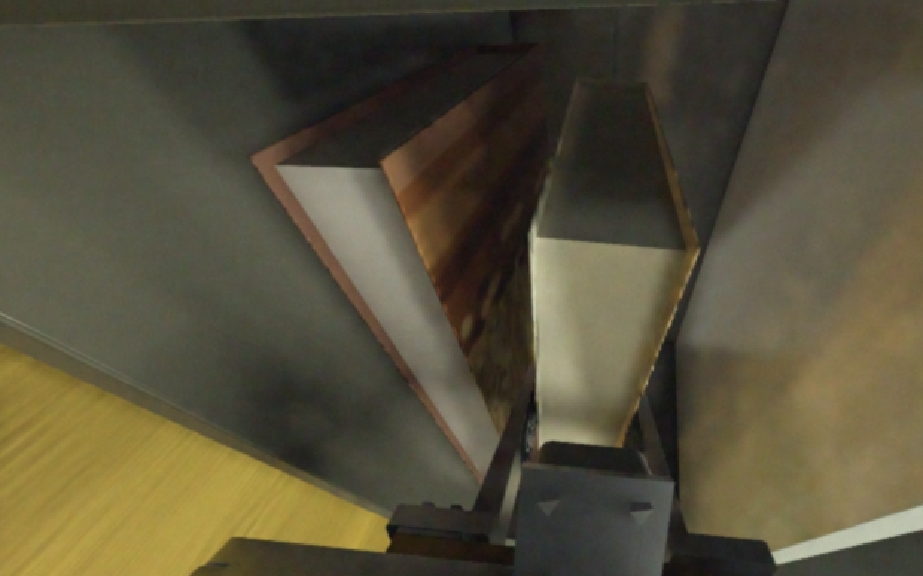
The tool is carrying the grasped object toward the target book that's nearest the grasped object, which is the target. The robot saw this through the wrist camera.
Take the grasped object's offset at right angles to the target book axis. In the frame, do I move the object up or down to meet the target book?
up
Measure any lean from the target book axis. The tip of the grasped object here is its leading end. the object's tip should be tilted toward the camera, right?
no
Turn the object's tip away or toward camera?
away
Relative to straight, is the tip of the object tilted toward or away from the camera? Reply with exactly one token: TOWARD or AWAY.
TOWARD
